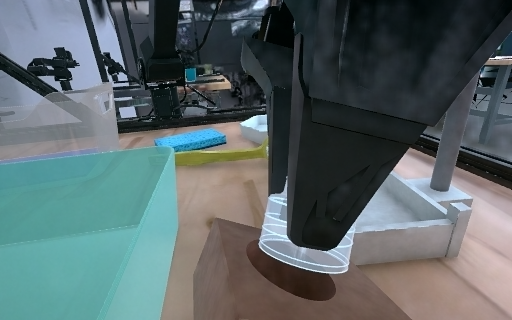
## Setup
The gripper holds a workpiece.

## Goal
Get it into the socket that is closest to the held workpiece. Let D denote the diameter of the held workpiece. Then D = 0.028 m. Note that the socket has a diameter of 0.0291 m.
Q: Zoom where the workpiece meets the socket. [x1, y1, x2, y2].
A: [200, 150, 370, 320]
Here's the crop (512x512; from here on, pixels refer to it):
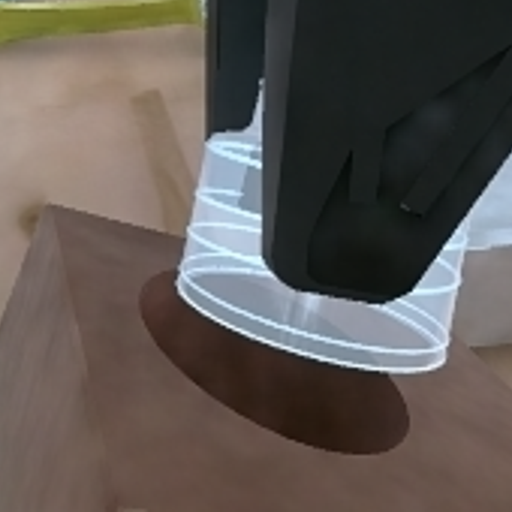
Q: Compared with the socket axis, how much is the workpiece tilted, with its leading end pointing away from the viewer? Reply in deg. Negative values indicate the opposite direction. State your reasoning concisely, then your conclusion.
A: If it were straight, the workpiece would be seen about 69° from end-on
It's seen about 76° from end-on
Its tail end leans 76 - 69 = 7° away from the viewer, so its leading end points toward the viewer
=> -7
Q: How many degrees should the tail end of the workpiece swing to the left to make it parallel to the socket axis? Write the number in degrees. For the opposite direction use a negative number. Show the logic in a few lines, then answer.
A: Leading end at [306, 314]
10 mm back along its center line: [324, 219]
If it were straight, that would be at [343, 228]
The difference has a component of 20.5 px to the left
At about 10.08 px/mm, that's 20.5 / 10.08 = 2.0 mm
Its tail end leans asin(2.0 / 10) = 12° that way, so its leading end points to the right
=> -12
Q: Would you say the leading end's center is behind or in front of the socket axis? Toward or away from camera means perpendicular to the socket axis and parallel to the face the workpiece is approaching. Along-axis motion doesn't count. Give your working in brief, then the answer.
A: Leading end at [306, 314], socket at [271, 347]
Gap along the axis ≈ 3.9 mm
Pushed straight in, it lands at [291, 347]
Its miss has a component of 9.4 px away from the viewer
Scale that way ≈ 4.12 px/mm
Offset = 9.4 / 4.12 = 2.3 mm
=> behind
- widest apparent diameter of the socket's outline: 302 px
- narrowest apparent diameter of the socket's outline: 126 px
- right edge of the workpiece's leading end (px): [445, 355]
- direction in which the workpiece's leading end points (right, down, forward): [-0.21, 0.98, -0.07]
